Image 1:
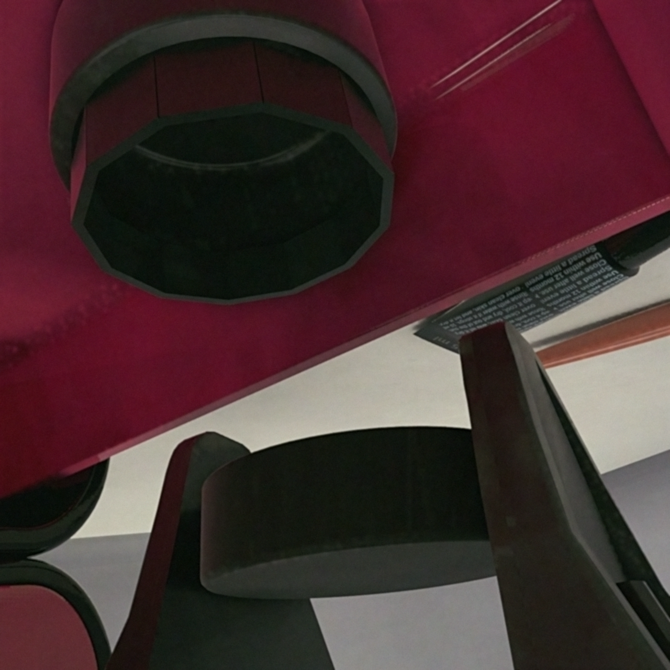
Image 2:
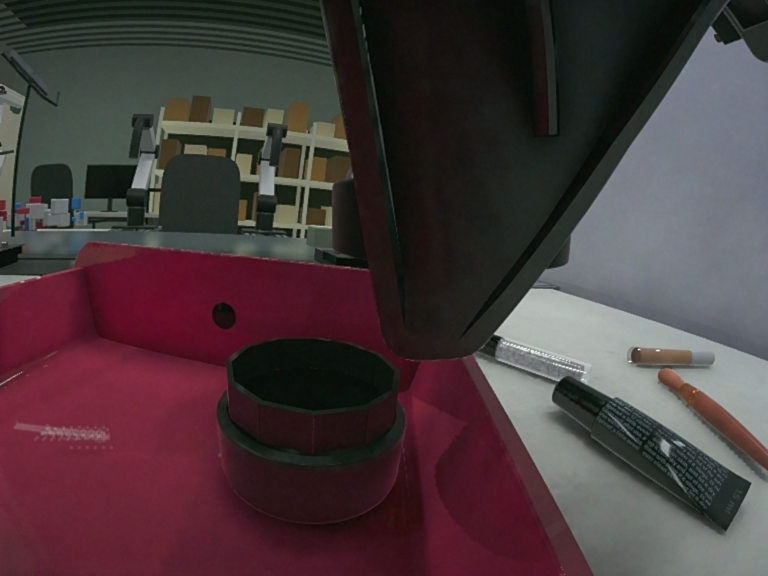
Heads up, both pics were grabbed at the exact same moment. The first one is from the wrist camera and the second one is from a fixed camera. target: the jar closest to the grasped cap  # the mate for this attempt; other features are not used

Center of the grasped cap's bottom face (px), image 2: [450, 250]
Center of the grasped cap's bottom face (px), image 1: [367, 481]
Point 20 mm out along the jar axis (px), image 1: [260, 362]
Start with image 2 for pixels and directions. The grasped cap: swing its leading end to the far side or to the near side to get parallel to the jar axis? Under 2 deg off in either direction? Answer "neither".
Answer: Near side
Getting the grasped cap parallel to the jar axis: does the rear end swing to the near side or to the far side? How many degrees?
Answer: 2.7 deg to the far side
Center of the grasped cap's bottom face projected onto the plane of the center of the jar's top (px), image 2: [428, 387]
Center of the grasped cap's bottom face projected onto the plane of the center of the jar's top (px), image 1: [331, 300]
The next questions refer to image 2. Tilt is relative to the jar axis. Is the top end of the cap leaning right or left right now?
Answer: Left
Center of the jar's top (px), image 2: [313, 367]
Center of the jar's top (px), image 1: [241, 225]
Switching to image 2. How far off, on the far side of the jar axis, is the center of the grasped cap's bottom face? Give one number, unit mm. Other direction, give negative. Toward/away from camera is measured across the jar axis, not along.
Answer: -4.0
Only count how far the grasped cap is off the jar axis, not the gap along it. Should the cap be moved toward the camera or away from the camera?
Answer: away from the camera
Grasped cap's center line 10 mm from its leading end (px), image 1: [375, 552]
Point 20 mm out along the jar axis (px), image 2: [318, 283]
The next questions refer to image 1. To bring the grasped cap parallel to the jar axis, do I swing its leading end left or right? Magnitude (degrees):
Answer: 5.2 deg left
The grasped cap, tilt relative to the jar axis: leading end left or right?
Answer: Right
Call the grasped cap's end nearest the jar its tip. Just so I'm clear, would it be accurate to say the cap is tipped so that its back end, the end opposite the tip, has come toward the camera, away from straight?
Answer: Yes
